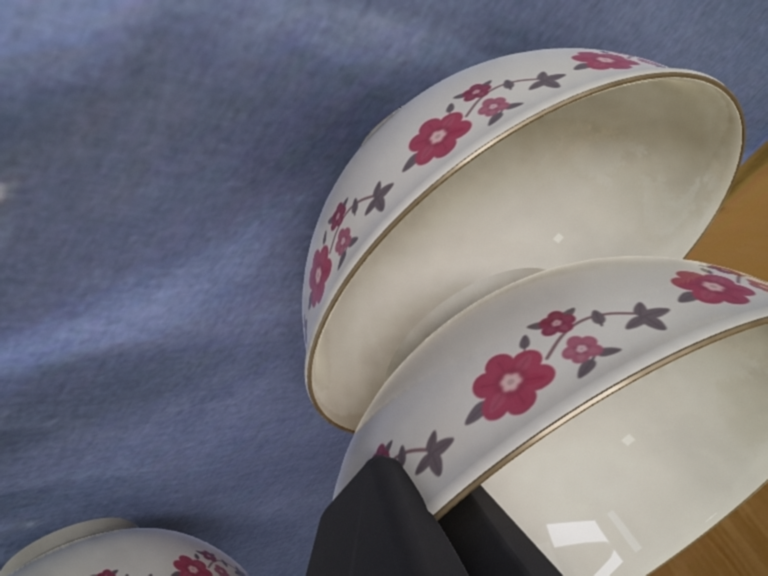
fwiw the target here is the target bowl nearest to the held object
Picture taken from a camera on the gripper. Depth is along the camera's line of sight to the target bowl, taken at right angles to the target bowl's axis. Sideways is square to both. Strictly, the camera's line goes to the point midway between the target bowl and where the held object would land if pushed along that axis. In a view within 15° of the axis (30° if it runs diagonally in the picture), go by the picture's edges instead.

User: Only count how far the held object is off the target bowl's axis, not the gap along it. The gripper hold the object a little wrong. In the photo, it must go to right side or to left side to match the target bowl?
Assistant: Right side
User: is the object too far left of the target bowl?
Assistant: yes
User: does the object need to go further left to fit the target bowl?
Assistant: no
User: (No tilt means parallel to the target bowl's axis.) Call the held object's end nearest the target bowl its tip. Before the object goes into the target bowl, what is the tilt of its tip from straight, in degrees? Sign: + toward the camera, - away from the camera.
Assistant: -6°
